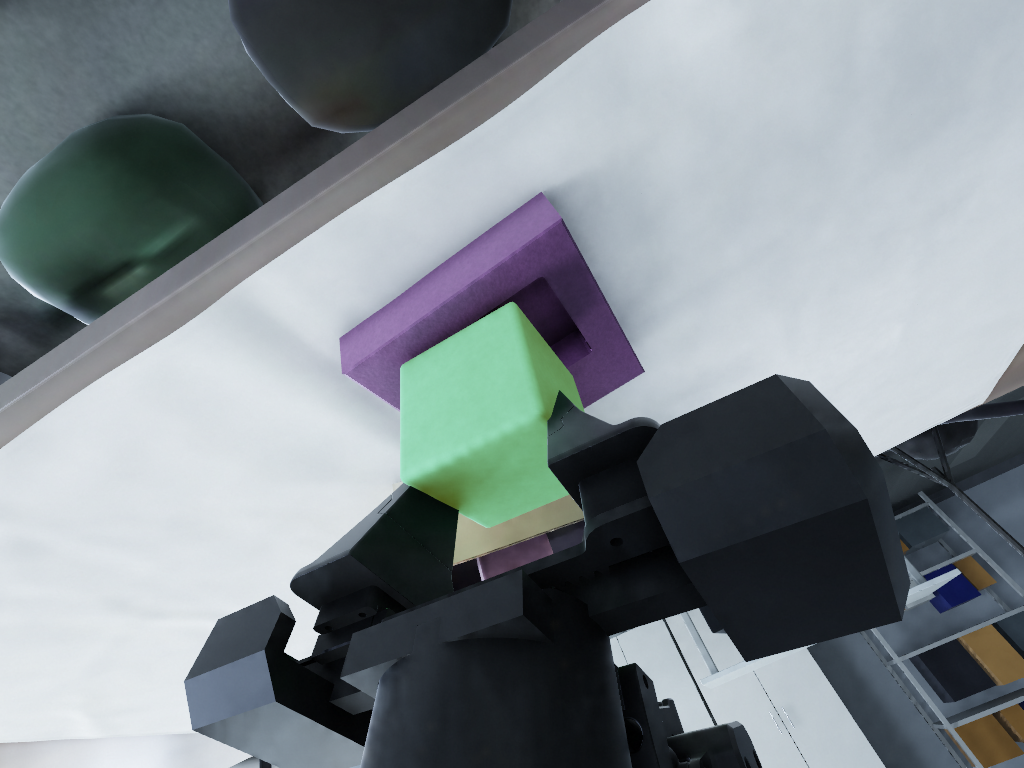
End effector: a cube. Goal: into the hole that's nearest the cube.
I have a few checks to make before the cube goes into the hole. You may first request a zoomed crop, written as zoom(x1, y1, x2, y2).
zoom(240, 190, 630, 580)
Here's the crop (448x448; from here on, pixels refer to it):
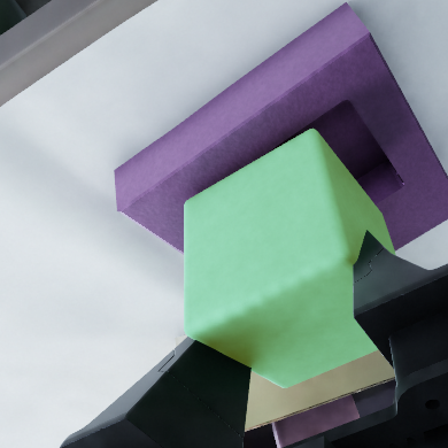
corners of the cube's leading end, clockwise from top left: [182, 200], [313, 124], [382, 212], [268, 269]
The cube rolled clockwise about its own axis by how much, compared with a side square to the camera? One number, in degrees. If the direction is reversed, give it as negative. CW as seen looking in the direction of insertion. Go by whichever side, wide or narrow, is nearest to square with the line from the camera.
-26
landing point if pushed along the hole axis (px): [283, 194]
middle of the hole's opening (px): [318, 186]
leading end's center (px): [288, 207]
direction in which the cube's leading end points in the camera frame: [-0.16, -0.74, 0.66]
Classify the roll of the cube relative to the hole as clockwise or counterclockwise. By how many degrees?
counterclockwise, 1°
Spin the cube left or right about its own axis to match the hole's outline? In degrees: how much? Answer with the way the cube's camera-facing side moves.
right, 1°
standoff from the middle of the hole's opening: 7.7 mm
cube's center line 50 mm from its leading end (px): [306, 310]
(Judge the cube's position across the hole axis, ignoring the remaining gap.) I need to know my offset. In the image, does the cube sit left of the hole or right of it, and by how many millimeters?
Left of it, 15.1 mm
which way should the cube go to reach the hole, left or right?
right
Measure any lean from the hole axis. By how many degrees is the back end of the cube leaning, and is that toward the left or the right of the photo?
8°, toward the left.
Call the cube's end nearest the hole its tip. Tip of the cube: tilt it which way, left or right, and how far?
8° to the left
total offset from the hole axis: 15.5 mm
